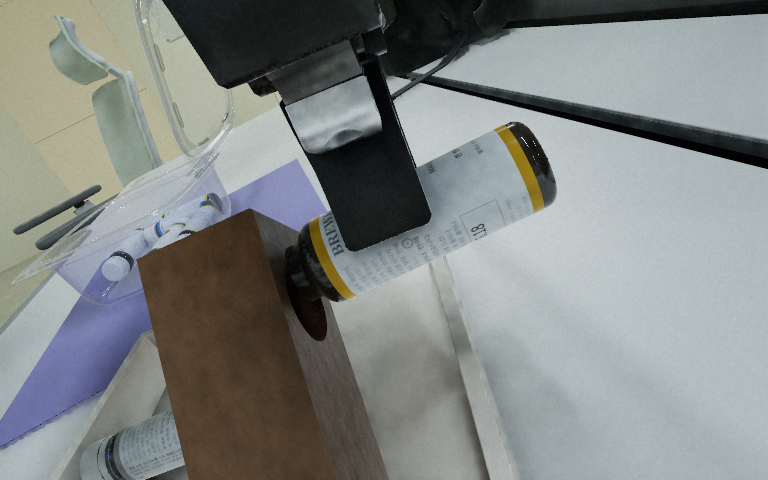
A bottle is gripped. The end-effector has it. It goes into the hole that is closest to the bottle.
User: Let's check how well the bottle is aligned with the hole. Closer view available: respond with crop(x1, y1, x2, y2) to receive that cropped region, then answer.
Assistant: crop(190, 0, 660, 470)
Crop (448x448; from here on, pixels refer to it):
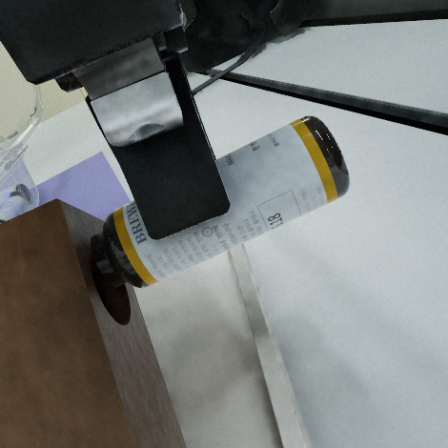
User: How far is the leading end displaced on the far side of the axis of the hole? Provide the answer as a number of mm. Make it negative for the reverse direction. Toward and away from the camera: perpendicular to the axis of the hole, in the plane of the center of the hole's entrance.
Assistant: -3.5
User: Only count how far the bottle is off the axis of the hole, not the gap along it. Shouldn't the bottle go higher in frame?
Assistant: No
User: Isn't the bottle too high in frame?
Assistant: Yes
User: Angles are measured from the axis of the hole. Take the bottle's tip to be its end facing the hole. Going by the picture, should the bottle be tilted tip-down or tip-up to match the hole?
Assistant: tip-up
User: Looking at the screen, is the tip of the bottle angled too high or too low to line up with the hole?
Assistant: Too low
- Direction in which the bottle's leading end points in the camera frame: [-0.89, 0.43, 0.14]
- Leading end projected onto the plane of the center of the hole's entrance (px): (98, 264)
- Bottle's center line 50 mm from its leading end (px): (267, 183)
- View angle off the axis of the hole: 71 degrees
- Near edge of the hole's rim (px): (97, 292)
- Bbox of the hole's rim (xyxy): [90, 246, 130, 325]
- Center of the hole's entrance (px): (111, 285)
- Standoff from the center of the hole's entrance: 2.4 mm
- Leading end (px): (105, 261)
